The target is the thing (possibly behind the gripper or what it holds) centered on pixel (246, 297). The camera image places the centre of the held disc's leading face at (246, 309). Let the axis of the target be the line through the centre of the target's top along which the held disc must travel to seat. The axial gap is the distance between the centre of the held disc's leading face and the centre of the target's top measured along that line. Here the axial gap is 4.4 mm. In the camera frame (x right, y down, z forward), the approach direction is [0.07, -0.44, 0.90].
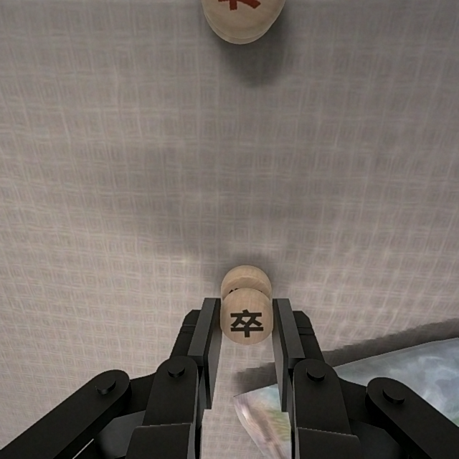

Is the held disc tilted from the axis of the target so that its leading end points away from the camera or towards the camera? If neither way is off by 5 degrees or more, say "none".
Away
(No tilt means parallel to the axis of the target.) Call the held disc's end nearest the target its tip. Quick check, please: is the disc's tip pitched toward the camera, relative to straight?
No
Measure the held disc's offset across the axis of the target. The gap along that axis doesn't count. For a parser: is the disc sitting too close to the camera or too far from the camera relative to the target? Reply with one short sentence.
It is too far from the camera.
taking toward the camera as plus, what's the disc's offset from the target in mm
-3.2 mm
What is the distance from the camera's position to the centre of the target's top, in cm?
13.6 cm
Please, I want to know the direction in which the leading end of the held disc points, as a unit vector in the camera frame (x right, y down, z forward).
[0.07, -0.30, 0.95]
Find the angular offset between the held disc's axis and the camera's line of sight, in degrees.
33
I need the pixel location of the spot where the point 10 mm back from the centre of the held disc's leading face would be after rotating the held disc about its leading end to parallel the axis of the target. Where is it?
(246, 325)
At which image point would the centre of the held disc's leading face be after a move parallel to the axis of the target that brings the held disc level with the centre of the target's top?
(246, 302)
